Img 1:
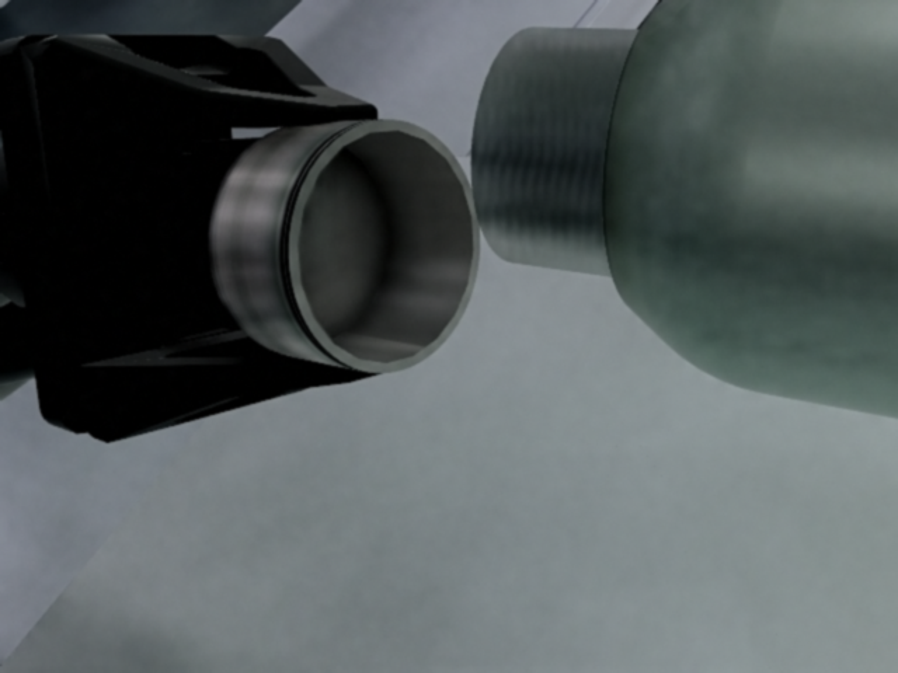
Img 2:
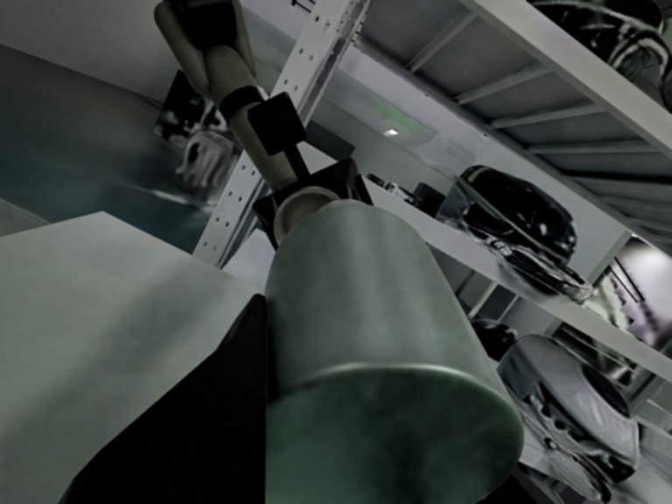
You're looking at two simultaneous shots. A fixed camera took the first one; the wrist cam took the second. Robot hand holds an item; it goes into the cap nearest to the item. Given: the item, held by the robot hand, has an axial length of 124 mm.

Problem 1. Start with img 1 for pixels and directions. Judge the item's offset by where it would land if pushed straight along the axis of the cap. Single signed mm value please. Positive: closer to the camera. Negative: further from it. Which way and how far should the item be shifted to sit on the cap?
3.2
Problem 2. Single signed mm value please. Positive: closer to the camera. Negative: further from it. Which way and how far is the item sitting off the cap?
-3.2
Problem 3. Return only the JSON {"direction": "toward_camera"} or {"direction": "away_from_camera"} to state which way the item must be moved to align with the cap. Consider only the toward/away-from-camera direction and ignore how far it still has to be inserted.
{"direction": "toward_camera"}
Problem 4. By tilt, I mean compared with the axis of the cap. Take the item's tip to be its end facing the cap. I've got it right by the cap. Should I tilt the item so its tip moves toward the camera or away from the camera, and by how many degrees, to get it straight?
Tip away from the camera, 15°
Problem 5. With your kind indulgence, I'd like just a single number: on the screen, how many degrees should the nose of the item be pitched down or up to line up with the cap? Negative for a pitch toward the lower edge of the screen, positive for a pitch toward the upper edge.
-4°
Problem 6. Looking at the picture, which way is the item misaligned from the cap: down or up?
Up
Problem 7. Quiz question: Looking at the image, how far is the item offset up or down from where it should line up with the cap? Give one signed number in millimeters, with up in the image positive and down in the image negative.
+19.9 mm
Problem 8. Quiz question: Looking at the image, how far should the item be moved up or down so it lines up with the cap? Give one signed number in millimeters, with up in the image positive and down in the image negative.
-19.9 mm
